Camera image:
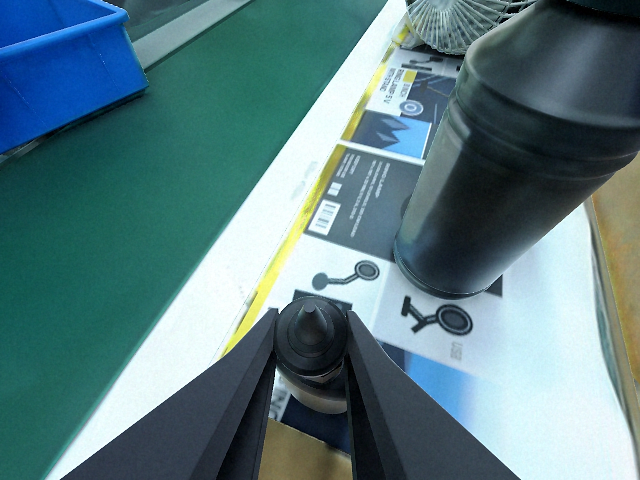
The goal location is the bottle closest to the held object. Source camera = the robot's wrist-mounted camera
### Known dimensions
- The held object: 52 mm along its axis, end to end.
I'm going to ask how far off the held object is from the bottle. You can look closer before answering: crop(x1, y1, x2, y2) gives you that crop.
crop(240, 250, 450, 460)
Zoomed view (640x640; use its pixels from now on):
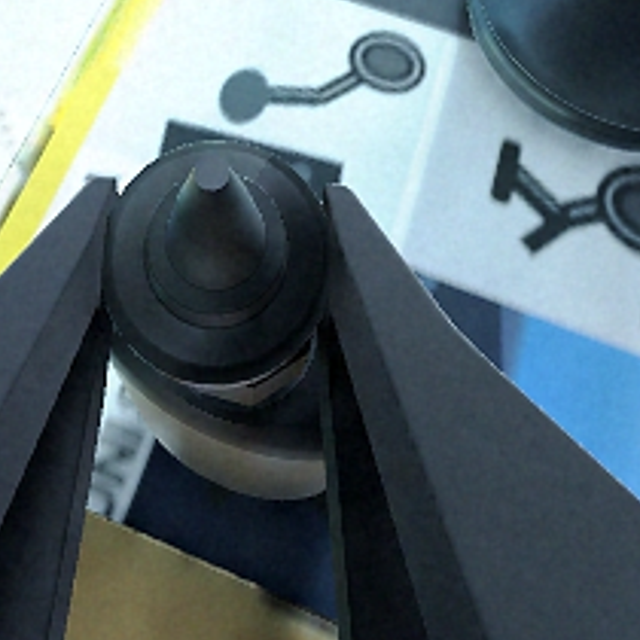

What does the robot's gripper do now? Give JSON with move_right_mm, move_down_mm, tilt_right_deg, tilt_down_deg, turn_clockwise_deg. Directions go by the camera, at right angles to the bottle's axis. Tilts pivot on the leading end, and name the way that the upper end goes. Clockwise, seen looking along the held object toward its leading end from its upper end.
{"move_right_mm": 2.9, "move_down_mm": 1.9, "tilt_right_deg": 0, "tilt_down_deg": -8, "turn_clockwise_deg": 0}

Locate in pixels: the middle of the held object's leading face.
(218, 273)

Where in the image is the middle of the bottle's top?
(241, 299)

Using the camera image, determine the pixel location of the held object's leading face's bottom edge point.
(216, 389)

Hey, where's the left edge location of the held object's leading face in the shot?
(113, 273)

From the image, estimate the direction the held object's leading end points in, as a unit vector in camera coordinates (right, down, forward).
[-0.02, 0.45, 0.89]

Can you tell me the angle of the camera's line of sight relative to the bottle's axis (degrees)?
14°

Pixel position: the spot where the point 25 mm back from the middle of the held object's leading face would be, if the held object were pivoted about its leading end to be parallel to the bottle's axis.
(215, 203)

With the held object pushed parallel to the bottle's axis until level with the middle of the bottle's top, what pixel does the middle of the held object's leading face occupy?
(218, 284)
